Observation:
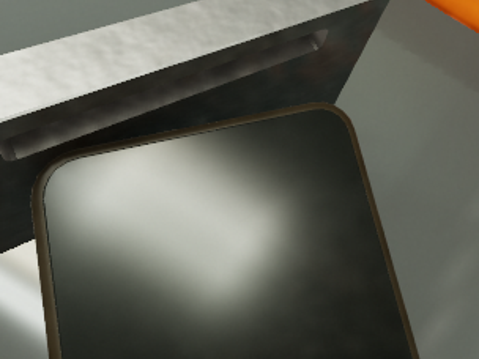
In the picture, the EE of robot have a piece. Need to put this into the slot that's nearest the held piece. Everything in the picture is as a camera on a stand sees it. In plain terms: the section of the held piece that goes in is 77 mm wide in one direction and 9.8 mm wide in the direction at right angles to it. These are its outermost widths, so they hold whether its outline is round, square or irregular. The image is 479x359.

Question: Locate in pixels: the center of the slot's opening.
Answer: (187, 86)
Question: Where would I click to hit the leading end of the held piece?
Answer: (204, 126)
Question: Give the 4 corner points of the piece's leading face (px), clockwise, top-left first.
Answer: (51, 151), (330, 97), (322, 106), (58, 159)
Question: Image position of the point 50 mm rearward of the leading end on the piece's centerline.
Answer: (246, 328)
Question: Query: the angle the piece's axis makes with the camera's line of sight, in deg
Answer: 76 degrees
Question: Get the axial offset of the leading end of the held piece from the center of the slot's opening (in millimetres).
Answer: 6.9 mm
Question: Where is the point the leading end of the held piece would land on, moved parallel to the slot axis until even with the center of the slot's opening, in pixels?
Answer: (193, 104)
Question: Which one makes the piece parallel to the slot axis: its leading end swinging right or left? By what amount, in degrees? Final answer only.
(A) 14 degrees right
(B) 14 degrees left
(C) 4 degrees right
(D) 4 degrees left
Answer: B
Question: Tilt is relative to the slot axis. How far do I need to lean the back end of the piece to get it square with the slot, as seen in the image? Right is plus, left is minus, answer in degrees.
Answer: 14°
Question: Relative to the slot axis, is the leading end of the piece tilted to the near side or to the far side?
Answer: Near side
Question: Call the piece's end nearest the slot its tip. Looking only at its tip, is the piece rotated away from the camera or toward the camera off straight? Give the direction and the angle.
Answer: Toward the camera, 6°
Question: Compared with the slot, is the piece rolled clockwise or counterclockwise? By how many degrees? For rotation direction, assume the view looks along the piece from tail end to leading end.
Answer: Counterclockwise, 2 degrees
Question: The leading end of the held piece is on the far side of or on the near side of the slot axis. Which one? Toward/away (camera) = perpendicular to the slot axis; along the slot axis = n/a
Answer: Far side
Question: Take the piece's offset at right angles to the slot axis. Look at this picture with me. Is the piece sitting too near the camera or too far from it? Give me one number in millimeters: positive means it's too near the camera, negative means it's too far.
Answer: -11.5 mm
